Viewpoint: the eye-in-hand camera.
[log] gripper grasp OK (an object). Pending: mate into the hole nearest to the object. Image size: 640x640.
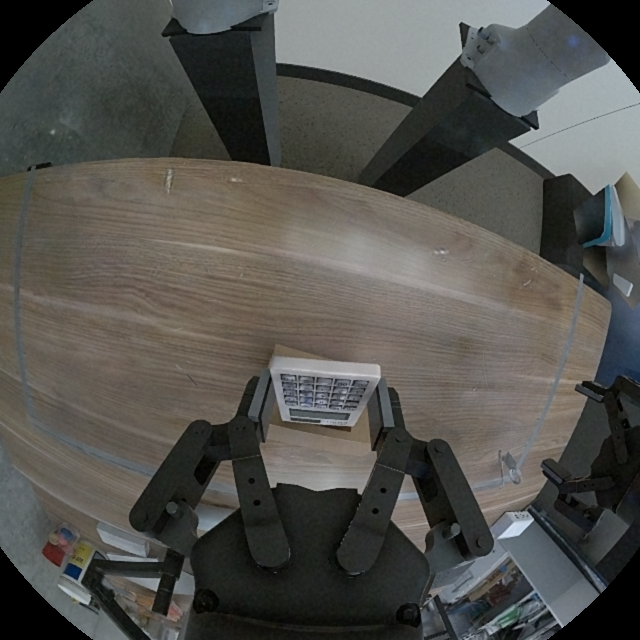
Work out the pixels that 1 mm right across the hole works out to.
1.1

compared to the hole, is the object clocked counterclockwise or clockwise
counterclockwise

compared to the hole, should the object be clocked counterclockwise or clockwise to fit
clockwise

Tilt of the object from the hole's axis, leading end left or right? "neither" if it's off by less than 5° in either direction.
right

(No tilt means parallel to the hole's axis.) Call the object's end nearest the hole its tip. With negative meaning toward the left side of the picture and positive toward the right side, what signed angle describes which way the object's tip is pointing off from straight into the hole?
+16°

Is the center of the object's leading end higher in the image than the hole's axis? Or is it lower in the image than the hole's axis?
lower

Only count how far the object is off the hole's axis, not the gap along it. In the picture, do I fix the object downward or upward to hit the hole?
Fix it upward in the picture.

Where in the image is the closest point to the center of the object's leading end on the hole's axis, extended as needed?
[326, 409]

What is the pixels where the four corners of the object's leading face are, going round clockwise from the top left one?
[283, 411], [353, 417], [353, 426], [282, 420]

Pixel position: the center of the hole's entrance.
[318, 418]

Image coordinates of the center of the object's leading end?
[318, 419]

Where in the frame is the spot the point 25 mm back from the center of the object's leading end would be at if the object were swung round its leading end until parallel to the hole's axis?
[329, 405]

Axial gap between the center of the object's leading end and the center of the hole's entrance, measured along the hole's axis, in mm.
20 mm

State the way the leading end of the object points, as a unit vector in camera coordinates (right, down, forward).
[-0.05, 0.62, 0.79]

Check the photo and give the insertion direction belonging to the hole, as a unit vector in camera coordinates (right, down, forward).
[-0.32, 0.67, 0.67]

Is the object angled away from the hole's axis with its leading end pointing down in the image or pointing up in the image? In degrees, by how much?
7° up

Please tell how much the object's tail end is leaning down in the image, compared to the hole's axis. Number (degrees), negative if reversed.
7

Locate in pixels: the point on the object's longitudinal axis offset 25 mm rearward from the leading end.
[319, 409]
